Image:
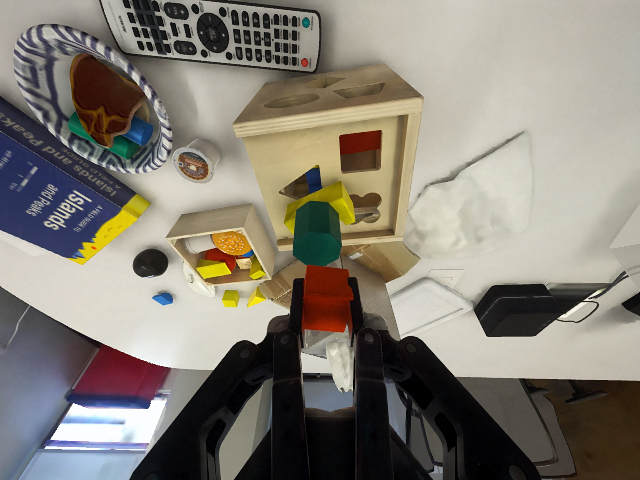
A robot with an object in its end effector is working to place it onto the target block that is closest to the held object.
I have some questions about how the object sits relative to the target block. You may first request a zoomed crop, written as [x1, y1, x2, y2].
[230, 210, 370, 350]
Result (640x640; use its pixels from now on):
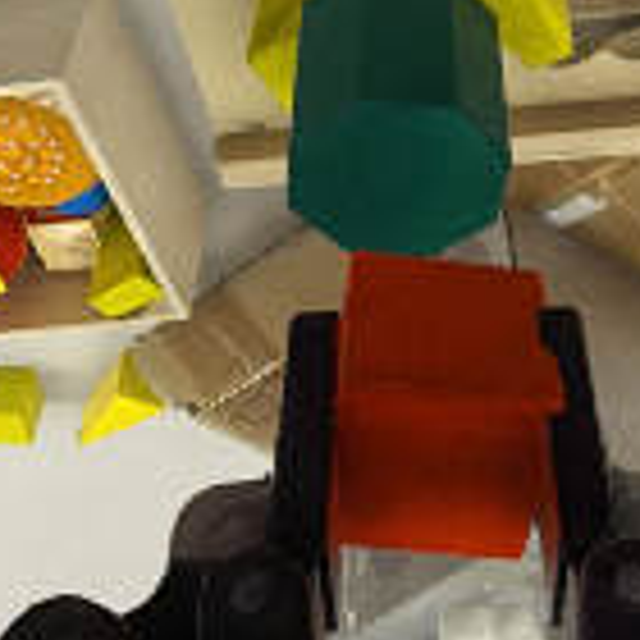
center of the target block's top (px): (397, 187)
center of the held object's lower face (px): (432, 335)
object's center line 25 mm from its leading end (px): (437, 458)
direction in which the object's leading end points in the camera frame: [-0.01, -0.50, 0.86]
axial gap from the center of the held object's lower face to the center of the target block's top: 29.1 mm
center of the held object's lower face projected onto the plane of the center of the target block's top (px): (431, 196)
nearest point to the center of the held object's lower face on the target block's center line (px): (393, 326)
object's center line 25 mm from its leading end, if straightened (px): (433, 485)
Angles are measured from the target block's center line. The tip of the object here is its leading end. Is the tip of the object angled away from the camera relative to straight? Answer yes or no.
yes
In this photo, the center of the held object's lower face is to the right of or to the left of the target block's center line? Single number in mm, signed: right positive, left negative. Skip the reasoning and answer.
6.0
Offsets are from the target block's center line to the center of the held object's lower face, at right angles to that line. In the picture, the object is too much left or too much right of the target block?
Too much right
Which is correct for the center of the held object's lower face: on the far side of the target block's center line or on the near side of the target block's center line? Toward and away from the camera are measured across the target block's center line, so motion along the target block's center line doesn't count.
far side
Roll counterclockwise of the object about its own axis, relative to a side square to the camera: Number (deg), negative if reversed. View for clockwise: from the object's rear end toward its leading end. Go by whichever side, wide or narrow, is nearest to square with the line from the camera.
-10
